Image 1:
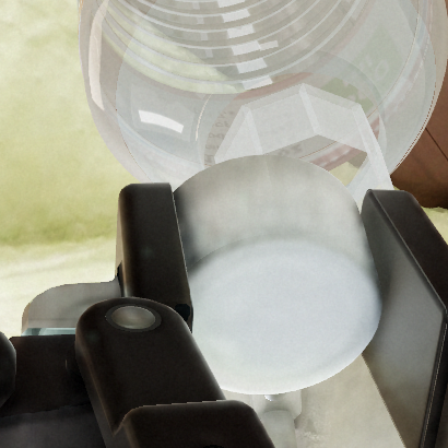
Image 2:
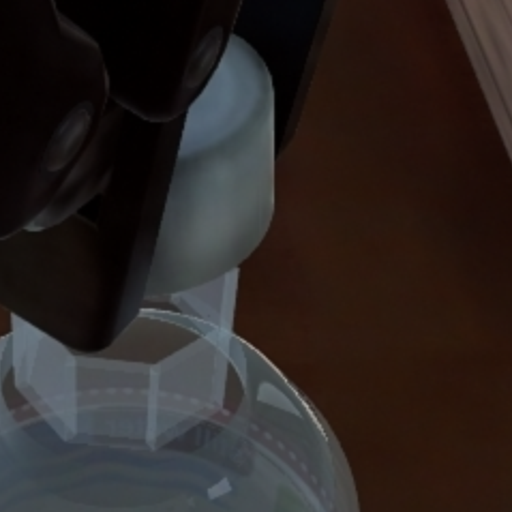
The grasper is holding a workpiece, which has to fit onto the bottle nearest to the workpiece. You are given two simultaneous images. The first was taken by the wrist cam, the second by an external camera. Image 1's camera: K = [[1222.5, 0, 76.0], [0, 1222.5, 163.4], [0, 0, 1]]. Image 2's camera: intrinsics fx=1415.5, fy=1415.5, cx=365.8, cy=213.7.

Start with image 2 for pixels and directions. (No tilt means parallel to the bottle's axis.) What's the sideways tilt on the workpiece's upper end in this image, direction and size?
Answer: Left, 4°
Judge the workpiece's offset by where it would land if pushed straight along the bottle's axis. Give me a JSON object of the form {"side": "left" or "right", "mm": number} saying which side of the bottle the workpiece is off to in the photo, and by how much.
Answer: {"side": "right", "mm": 0.6}
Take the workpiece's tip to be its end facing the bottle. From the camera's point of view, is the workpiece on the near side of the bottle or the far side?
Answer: The far side.
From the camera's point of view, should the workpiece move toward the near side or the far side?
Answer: Toward the near side.
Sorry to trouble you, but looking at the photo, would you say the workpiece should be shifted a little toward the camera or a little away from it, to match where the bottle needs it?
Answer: toward
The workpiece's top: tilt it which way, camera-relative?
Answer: Toward the camera.
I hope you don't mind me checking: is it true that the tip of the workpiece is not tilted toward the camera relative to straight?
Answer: No
